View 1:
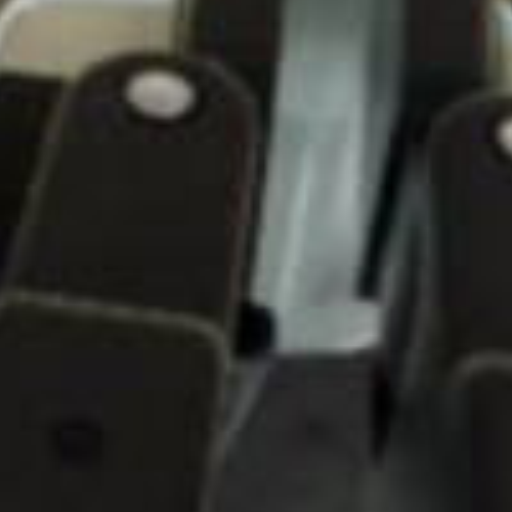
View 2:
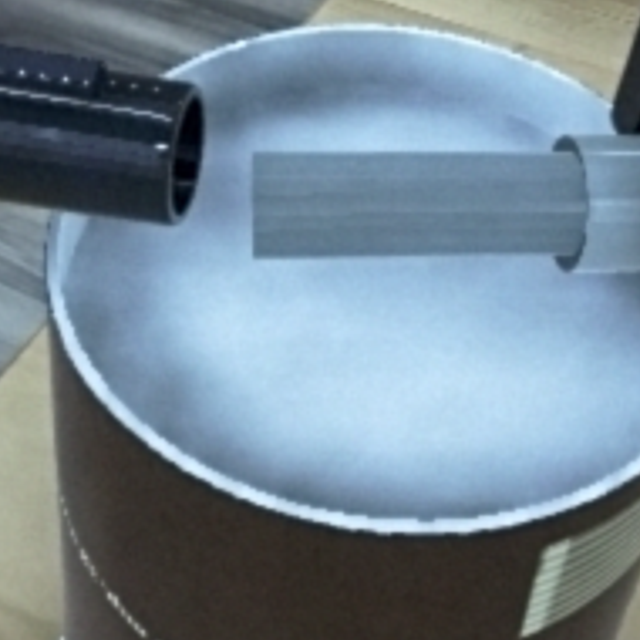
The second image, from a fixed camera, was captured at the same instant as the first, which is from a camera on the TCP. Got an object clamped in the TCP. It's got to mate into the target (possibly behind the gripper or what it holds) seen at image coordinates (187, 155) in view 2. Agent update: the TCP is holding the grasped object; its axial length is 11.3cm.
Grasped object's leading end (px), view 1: (276, 278)
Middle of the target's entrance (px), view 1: (226, 317)
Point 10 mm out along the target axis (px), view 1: (255, 254)
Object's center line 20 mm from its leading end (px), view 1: (301, 134)
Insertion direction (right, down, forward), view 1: [-0.30, 0.72, 0.62]
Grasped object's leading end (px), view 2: (253, 206)
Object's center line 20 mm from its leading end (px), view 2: (489, 204)
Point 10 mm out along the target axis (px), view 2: (304, 173)
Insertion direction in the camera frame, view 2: [-0.99, -0.15, 0.01]
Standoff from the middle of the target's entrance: 6.3 mm
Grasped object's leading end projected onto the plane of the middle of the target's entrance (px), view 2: (177, 195)
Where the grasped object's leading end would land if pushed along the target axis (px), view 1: (257, 317)
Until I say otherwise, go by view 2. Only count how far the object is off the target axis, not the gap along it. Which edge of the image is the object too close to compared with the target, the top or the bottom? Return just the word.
bottom
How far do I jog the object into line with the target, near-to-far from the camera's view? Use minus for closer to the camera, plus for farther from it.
+1.6 mm
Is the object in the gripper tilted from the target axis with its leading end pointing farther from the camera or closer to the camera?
Closer
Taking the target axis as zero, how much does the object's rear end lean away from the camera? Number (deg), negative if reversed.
8
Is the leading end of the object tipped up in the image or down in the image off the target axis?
Down
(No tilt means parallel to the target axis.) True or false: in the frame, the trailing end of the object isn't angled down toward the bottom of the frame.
True
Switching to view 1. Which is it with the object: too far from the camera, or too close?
Too far from the camera, 2.1 mm.
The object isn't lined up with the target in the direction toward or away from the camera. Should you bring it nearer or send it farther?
Nearer
